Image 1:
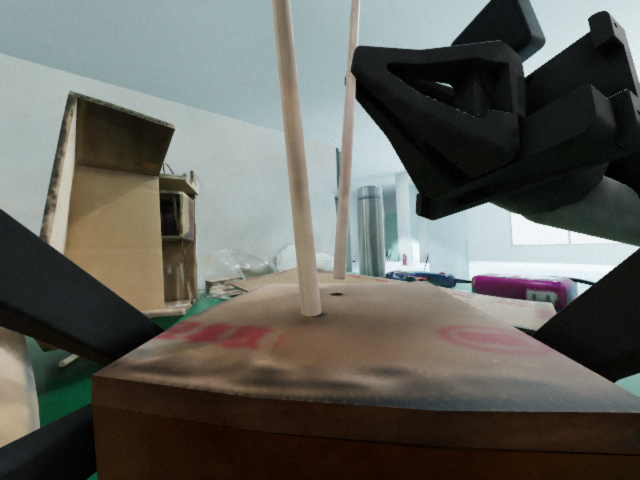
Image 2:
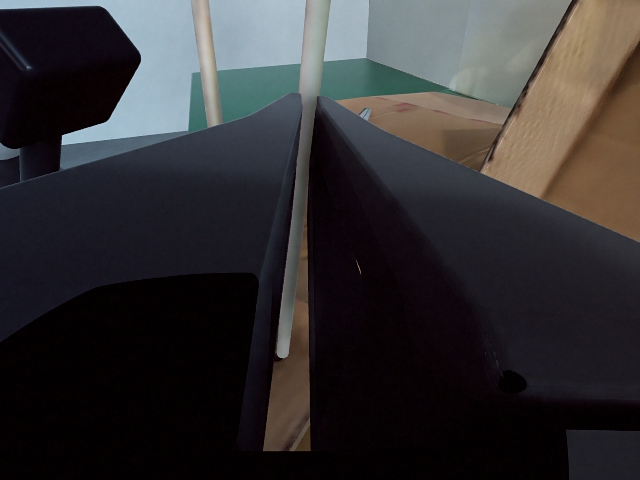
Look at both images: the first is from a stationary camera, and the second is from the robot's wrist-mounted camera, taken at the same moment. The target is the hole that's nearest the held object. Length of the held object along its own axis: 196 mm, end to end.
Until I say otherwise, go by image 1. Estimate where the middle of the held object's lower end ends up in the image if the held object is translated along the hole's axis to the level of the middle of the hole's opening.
(339, 292)
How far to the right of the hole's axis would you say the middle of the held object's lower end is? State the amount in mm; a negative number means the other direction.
1.2
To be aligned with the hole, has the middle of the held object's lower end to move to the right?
no
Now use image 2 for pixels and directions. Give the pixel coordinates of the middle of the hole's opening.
(277, 357)
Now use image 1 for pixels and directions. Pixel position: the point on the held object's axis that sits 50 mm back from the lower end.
(346, 156)
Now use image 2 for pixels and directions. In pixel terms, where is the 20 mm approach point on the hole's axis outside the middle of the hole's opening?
(272, 321)
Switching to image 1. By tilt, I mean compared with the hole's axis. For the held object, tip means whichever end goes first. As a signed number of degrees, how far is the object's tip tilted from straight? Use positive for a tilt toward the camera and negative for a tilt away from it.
+12.5°
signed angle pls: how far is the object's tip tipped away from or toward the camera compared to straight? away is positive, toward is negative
-12.5°
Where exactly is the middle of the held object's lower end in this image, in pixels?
(339, 279)
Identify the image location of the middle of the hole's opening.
(336, 294)
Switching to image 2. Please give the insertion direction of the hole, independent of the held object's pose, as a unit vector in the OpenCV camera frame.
[0.04, 0.84, 0.54]
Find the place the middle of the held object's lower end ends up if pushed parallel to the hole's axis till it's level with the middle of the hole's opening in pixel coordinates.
(283, 361)
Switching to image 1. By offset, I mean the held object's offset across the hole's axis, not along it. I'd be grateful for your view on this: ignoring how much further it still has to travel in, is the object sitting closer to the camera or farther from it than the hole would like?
farther
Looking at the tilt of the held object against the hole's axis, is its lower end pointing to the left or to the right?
left
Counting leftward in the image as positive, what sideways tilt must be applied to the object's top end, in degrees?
5.6°
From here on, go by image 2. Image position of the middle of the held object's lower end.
(282, 353)
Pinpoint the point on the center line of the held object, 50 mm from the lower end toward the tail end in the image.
(291, 267)
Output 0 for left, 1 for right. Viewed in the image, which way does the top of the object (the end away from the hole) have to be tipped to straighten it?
0
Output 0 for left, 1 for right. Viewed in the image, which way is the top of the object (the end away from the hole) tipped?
1
